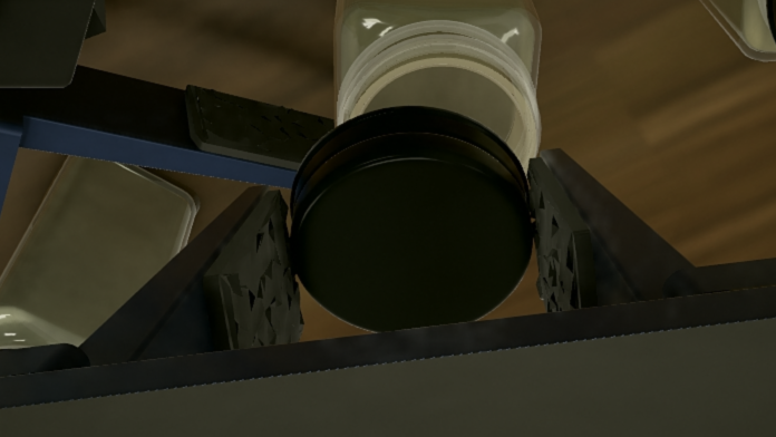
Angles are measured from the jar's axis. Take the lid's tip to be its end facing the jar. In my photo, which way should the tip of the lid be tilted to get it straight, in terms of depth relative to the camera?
Away from the camera
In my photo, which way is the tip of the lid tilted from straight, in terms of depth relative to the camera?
Toward the camera
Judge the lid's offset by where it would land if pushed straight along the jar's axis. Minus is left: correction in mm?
6 mm
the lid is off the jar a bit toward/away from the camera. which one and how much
away, 4 mm
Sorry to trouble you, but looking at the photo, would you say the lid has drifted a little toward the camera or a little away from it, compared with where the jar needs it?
away
